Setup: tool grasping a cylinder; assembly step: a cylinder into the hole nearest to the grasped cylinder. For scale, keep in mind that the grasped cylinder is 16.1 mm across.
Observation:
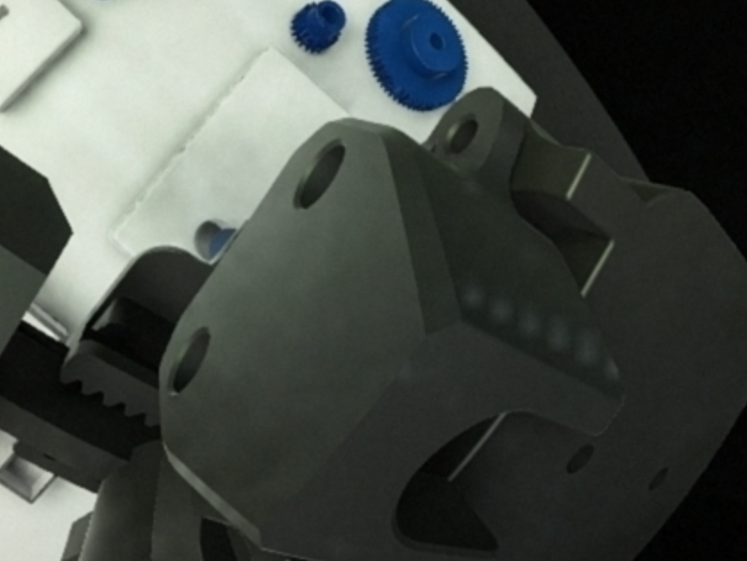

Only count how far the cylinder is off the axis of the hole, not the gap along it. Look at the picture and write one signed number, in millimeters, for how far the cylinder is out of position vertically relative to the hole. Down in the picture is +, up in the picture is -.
+3.2 mm
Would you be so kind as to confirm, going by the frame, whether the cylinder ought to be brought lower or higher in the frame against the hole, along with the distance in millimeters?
Higher, 3.2 mm
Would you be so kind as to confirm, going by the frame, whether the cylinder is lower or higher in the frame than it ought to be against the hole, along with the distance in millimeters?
Lower, 3.2 mm
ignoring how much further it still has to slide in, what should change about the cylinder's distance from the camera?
make it closer
